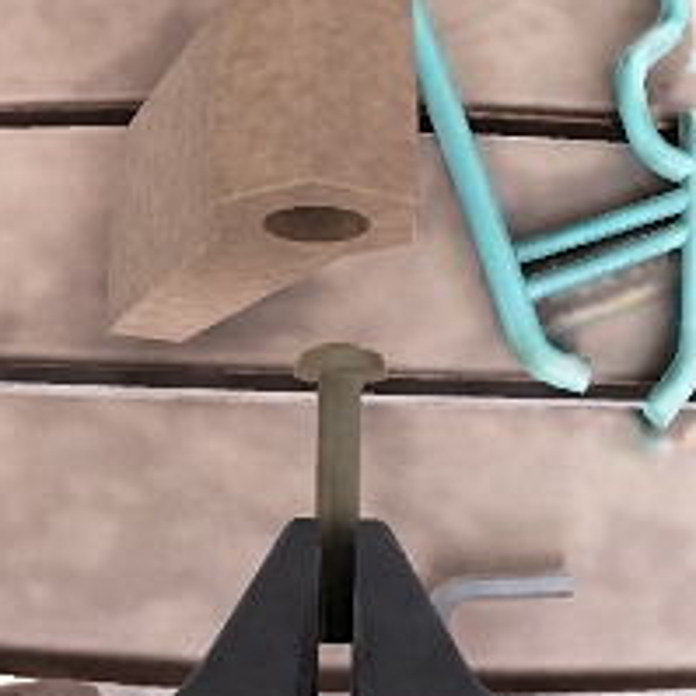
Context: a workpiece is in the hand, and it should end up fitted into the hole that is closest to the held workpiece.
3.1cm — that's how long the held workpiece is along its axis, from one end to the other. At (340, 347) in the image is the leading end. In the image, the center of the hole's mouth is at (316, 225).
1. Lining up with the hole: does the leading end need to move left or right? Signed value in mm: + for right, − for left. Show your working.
Leading end at (340, 347), hole at (316, 225)
Gap along the axis ≈ 15.0 mm
Pushed straight in, it lands at (341, 215)
Its miss has a component of 25.2 px right
Scale that way ≈ 8.95 px/mm
Offset = 25.2 / 8.95 = 2.8 mm
=> -2.8
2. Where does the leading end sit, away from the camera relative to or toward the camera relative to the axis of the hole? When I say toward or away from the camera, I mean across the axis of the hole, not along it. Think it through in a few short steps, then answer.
Leading end at (340, 347), hole at (316, 225)
Gap along the axis ≈ 15.0 mm
Pushed straight in, it lands at (341, 215)
Its miss has a component of 10.0 px toward the camera
Scale that way ≈ 3.1 px/mm
Offset = 10.0 / 3.1 = 3.2 mm
=> Toward
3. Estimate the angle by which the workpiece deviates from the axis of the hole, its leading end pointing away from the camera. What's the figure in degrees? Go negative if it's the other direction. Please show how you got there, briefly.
If it were straight, the workpiece would be seen about 77° from end-on
It's seen about 78° from end-on
Its back end leans 78 - 77 = 1° away from the camera, so its leading end points toward the camera
=> -1
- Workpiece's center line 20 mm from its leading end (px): (337, 536)
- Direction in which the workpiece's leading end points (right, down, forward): [0.02, -0.98, 0.21]
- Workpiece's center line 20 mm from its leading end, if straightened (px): (339, 536)
